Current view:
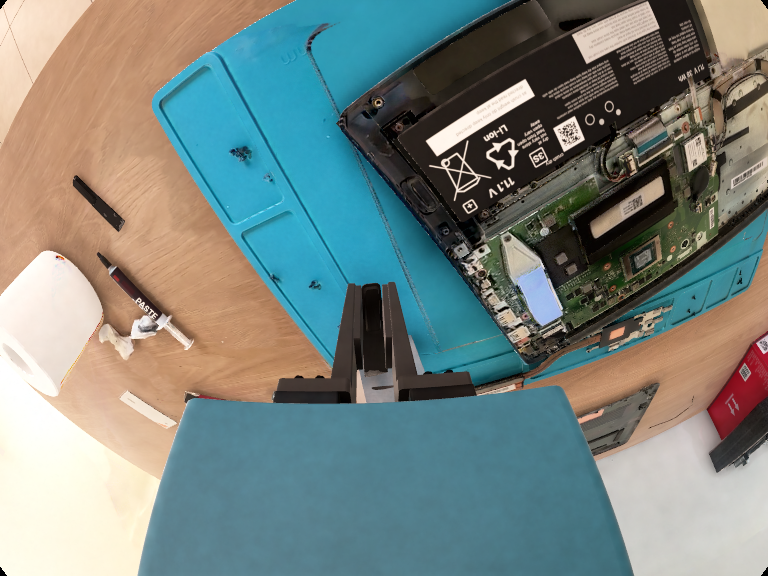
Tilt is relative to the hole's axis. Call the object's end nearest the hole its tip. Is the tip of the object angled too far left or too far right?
Too far right
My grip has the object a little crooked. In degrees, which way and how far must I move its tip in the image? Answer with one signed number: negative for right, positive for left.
13°
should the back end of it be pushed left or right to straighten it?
right
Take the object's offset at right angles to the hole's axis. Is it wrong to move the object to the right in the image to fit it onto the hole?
No
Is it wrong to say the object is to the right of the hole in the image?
Yes
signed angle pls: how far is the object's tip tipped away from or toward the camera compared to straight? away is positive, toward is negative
-17°
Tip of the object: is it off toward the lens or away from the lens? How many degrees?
Toward the lens, 17°
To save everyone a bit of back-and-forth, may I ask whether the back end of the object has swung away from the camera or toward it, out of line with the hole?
Away
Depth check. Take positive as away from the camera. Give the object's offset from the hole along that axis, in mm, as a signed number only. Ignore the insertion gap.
-1.8
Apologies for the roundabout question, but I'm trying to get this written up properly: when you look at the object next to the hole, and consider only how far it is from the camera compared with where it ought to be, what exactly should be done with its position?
Move it farther from the camera
